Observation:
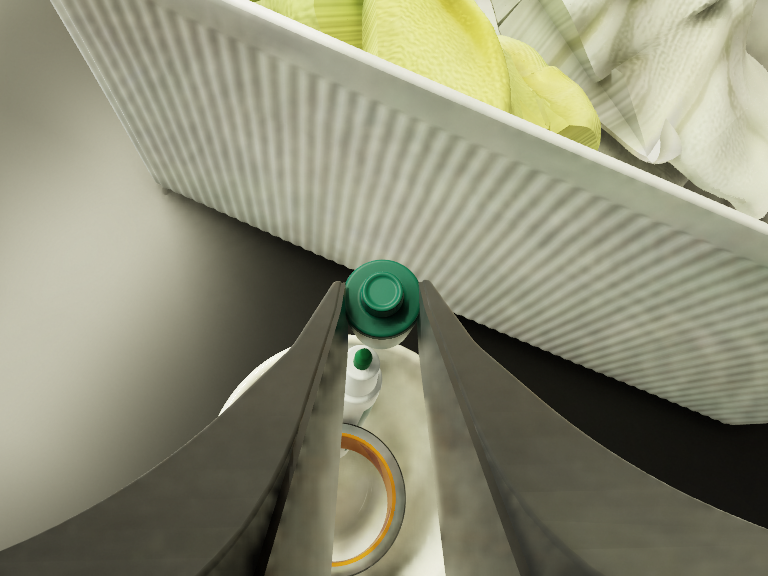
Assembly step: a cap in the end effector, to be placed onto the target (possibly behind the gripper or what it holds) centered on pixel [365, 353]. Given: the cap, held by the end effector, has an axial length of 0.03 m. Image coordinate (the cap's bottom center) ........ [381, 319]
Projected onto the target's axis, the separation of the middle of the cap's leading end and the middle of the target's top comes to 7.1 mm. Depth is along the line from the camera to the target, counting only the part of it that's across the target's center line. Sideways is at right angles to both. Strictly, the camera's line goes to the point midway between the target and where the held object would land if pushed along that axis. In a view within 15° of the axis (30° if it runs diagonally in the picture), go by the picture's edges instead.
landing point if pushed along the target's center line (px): [377, 326]
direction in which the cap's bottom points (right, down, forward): [0.00, 0.28, 0.96]
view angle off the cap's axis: 13.3°
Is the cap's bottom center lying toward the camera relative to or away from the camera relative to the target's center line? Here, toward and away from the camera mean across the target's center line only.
away
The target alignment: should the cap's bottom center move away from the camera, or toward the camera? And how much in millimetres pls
8.8 mm toward
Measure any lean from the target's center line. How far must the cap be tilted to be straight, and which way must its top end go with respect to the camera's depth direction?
9.1 degrees, top end away from the camera
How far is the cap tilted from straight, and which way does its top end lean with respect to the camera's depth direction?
9.1 degrees, top end toward the camera
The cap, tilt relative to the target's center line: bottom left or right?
right
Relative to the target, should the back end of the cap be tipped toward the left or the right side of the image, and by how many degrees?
Toward the right side, 6.6 degrees
